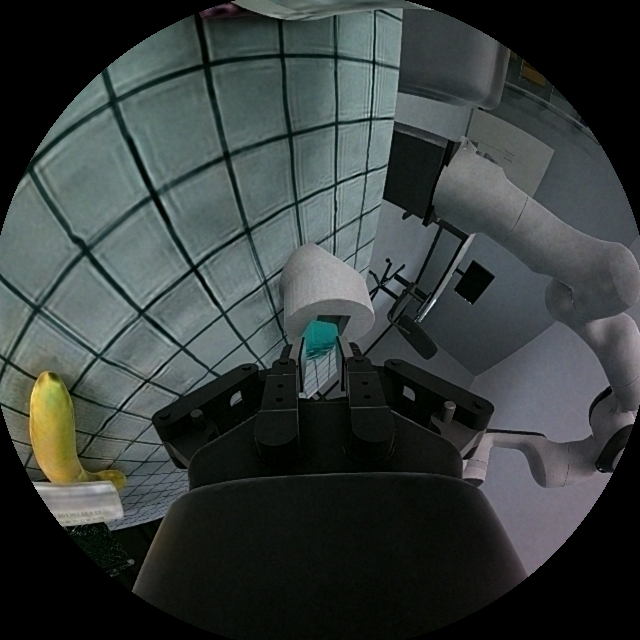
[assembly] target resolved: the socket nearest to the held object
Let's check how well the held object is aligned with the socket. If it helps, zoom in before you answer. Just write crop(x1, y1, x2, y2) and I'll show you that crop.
crop(240, 290, 360, 410)
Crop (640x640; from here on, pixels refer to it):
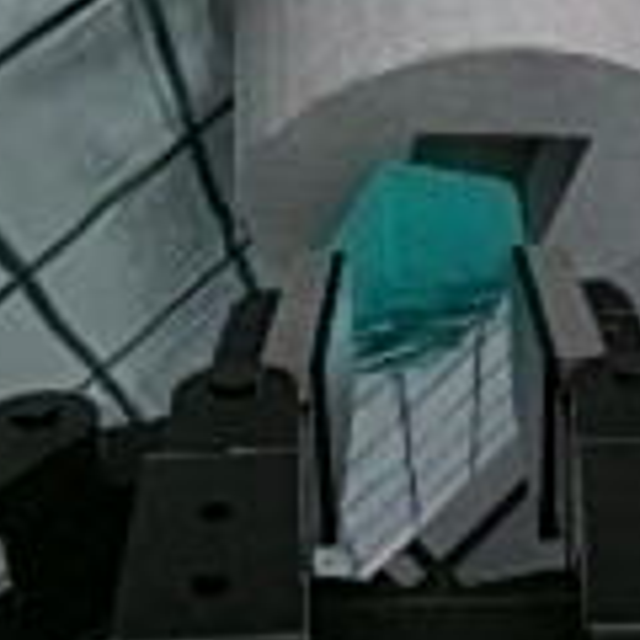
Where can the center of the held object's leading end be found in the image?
(409, 222)
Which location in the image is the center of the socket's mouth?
(481, 199)
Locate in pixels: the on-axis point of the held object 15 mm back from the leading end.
(417, 316)
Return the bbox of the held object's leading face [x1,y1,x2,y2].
[313, 157, 515, 277]
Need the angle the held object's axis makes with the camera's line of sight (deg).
58.7
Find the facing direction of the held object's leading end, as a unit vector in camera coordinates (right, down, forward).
[-0.08, -0.82, 0.56]
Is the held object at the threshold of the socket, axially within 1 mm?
yes
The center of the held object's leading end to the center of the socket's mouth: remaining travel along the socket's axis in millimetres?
0 mm
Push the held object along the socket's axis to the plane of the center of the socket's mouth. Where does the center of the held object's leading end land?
(409, 220)
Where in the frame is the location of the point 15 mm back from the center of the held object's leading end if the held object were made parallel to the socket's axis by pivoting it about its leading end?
(419, 317)
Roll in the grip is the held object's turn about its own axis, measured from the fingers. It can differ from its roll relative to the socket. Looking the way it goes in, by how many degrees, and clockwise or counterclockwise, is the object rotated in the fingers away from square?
It's rotated 23.4° clockwise away from square.
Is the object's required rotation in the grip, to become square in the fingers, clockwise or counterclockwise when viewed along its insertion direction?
Counterclockwise
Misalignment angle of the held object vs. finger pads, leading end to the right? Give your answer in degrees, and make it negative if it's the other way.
-2.8
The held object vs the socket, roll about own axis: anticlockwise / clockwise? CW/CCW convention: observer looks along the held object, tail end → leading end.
clockwise
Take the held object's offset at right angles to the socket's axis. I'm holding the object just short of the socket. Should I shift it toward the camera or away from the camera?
I should shift it toward the camera.
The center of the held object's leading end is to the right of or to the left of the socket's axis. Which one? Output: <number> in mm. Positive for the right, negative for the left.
-10
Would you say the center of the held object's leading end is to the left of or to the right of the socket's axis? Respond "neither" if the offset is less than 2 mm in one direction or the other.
left
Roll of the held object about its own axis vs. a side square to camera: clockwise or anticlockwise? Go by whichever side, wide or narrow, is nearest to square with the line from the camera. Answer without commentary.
clockwise
